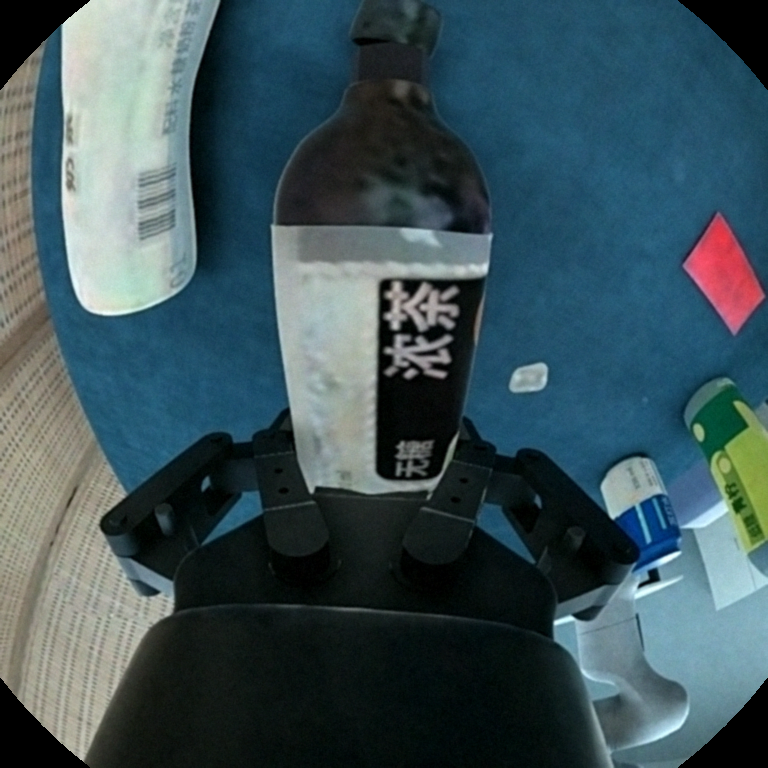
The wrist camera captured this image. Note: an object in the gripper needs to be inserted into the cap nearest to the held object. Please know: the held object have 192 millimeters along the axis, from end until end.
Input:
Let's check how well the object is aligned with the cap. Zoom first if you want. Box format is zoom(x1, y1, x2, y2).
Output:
zoom(220, 0, 560, 340)
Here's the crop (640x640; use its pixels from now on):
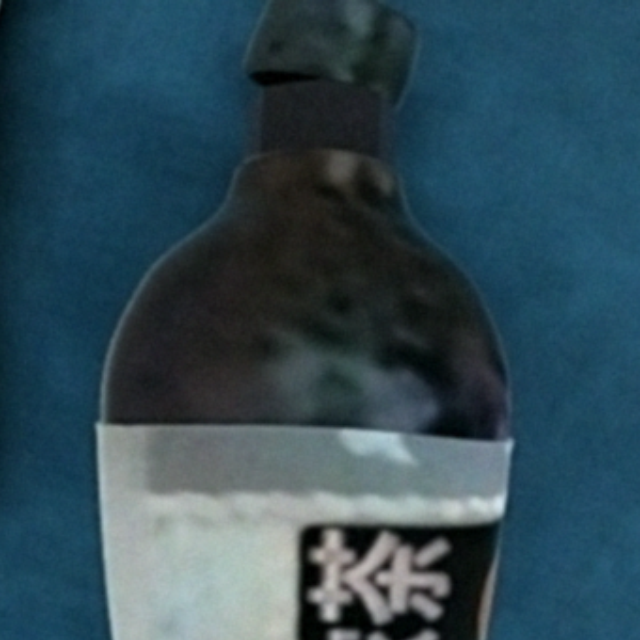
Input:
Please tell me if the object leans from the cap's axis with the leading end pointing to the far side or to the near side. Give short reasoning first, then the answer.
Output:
If it were straight, the object would be seen about 78° from end-on
It's seen about 66° from end-on
Its tail end leans 78 - 66 = 12° to the near side, so its leading end points to the far side
Final answer: far side
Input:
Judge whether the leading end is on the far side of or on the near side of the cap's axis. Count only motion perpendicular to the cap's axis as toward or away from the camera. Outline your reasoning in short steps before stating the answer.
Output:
Leading end at (321, 107), cap at (319, 91)
Gap along the axis ≈ 5.9 mm
Pushed straight in, it lands at (332, 76)
Its miss has a component of 17.4 px to the near side
Scale that way ≈ 1.27 px/mm
Offset = 17.4 / 1.27 = 13.7 mm
Final answer: near side
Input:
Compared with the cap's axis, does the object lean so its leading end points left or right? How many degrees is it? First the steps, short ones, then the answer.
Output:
Leading end at (321, 107)
50 mm back along its center line: (308, 394)
If it were straight, that would be at (240, 377)
The difference has a component of 66.1 px right
At about 6.04 px/mm, that's 66.1 / 6.04 = 10.9 mm
Its tail end leans asin(10.9 / 50) = 13° that way, so its leading end points left
Final answer: 13° left
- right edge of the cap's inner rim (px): (387, 110)
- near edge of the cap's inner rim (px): (324, 76)
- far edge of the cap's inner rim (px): (315, 103)
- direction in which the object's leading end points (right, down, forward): [0.04, -0.84, -0.53]
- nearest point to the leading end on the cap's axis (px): (309, 118)
